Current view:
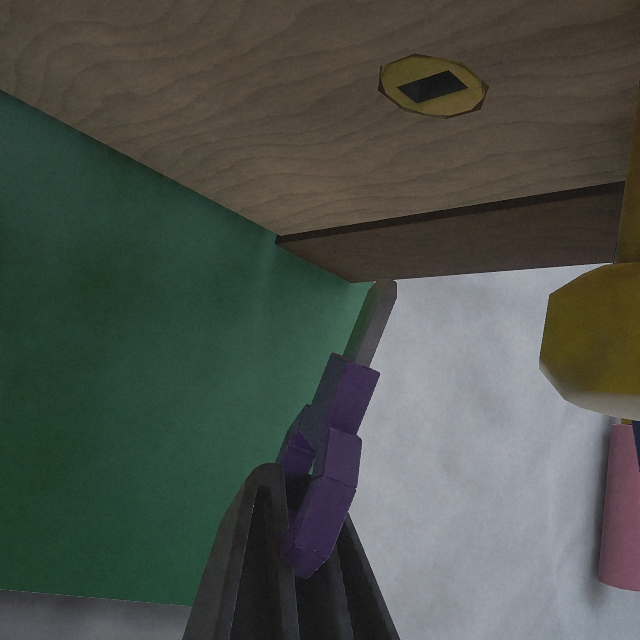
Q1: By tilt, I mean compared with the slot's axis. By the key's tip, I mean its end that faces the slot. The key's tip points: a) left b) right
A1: b

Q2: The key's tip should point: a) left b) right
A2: a

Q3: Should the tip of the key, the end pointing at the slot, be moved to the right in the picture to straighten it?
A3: No

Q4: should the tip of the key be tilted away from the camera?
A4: yes

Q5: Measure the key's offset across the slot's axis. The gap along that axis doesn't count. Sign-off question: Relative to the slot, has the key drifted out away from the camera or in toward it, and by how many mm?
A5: Out away from the camera, 4.8 mm

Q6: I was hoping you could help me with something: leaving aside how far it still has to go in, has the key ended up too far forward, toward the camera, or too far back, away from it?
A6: back

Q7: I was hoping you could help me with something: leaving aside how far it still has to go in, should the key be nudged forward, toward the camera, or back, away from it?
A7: forward
